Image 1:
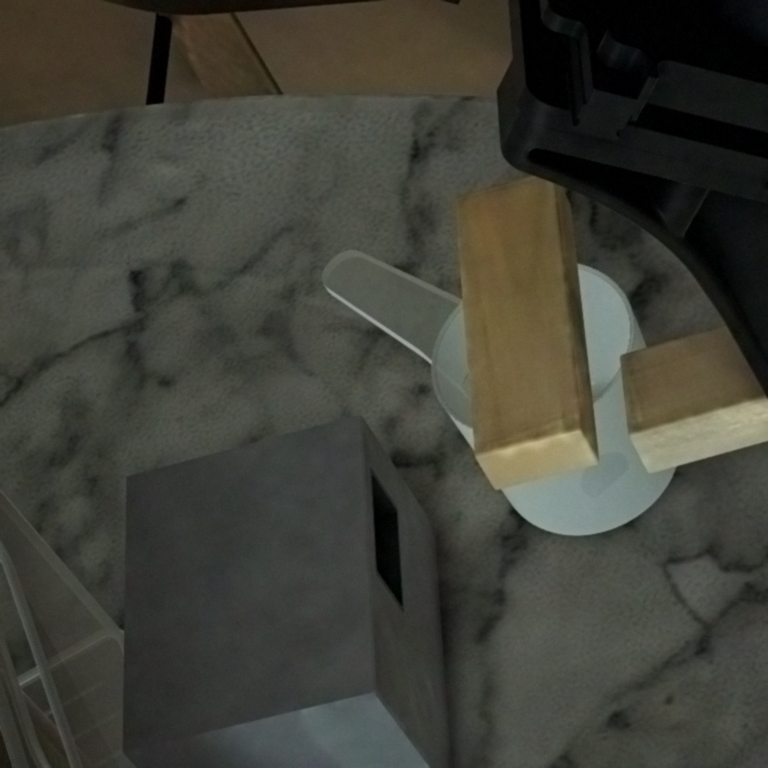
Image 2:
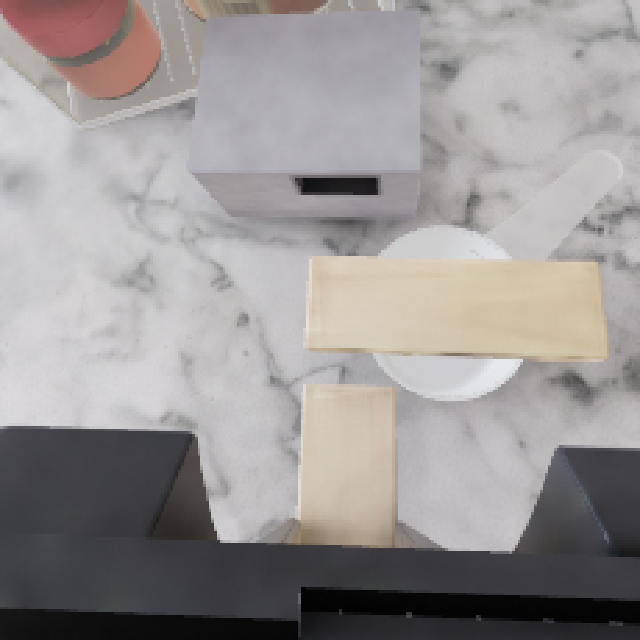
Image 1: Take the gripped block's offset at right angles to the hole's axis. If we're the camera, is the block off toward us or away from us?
toward us

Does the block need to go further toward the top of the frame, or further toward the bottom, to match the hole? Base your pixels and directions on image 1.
Further toward the bottom

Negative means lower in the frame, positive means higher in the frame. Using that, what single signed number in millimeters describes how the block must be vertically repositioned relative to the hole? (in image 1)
-13.5 mm

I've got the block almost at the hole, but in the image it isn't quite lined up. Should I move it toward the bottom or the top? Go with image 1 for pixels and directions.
bottom
